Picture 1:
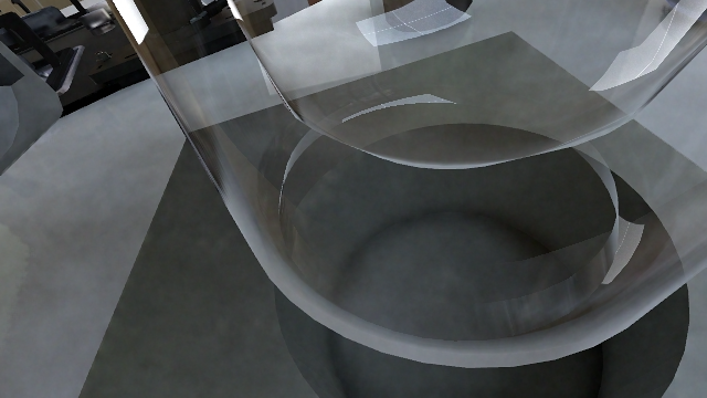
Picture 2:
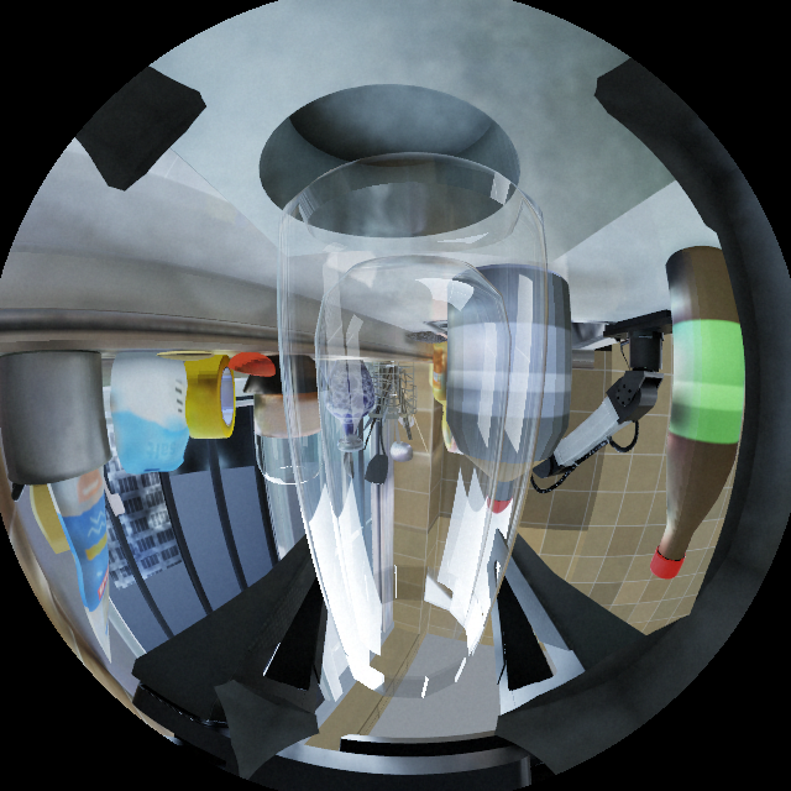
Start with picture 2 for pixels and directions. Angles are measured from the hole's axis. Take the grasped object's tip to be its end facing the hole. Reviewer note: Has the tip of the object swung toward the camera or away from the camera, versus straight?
The tip has swung 9° toward the camera.
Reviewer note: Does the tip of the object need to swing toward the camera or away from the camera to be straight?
The tip needs to swing 9° away from the camera.
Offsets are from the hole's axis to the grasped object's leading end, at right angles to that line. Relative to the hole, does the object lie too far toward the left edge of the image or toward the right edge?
It lies too far toward the right edge.
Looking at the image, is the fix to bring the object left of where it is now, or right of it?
The fix is to bring it left.
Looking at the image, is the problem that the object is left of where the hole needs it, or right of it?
It's right of it.
